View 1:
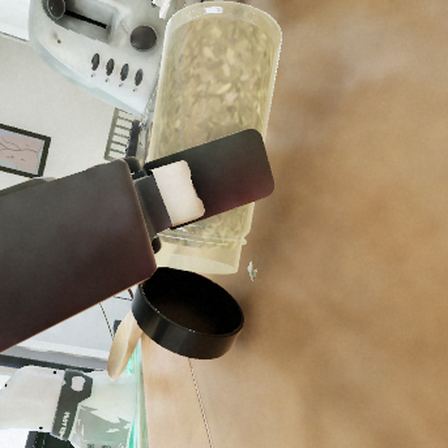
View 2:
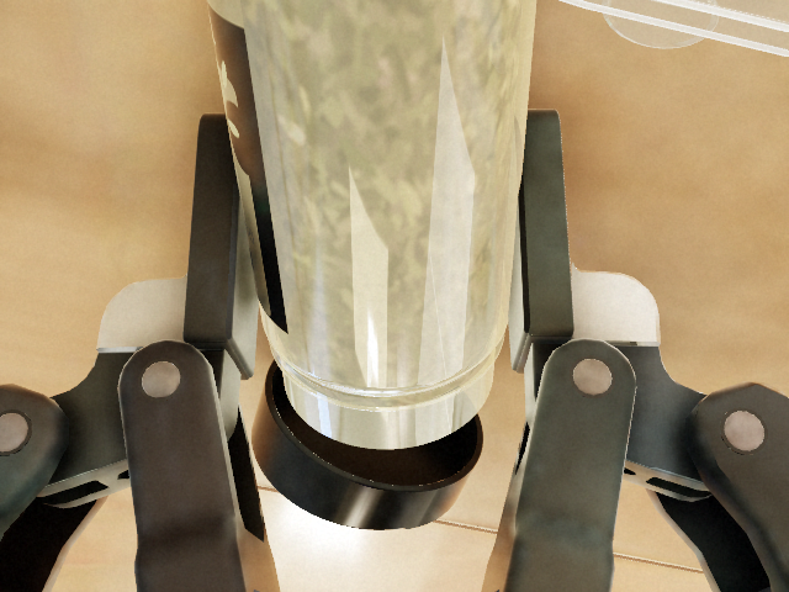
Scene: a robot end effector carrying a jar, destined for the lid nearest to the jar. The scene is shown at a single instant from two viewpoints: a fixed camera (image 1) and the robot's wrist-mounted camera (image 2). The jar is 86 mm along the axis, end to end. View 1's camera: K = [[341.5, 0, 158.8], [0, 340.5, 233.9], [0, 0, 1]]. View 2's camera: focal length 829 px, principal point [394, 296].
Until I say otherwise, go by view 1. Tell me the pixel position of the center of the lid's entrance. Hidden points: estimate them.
[192, 297]

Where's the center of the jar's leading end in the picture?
[188, 262]

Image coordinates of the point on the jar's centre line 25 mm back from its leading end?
[197, 198]

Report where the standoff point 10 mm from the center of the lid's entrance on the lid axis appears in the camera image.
[201, 276]

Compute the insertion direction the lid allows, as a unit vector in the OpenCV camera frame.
[-0.31, 0.87, 0.38]

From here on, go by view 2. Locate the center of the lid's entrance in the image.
[377, 403]

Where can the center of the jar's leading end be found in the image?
[388, 367]

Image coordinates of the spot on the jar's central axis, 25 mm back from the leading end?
[383, 257]

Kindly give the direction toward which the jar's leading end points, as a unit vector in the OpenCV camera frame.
[0.03, 0.77, 0.64]

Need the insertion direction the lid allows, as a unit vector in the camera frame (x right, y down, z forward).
[-0.31, 0.80, 0.51]

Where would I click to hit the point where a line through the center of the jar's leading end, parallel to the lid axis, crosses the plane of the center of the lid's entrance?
[366, 422]

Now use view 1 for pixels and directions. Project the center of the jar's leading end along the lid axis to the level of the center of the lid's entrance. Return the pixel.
[176, 290]

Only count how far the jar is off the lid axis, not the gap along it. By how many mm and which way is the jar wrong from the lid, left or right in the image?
6.7 mm left

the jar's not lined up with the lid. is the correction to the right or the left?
to the right

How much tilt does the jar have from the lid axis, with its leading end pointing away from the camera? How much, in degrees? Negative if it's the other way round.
-15
